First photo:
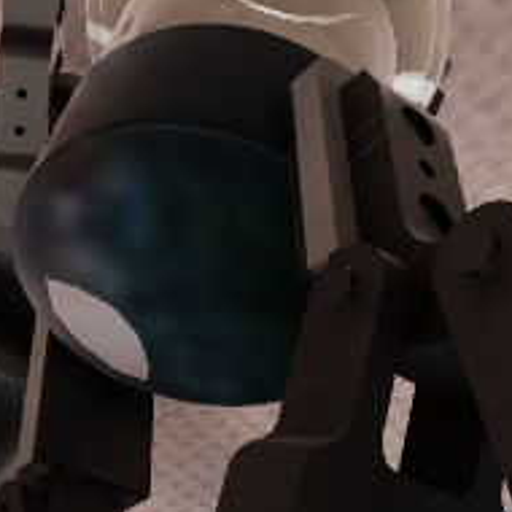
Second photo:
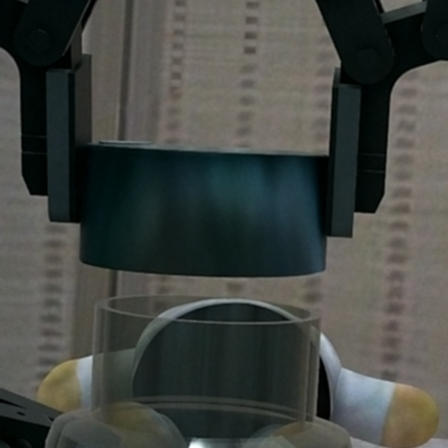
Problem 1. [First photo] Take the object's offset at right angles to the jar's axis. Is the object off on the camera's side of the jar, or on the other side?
the other side
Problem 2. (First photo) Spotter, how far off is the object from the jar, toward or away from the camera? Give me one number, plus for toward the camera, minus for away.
-2.5 mm
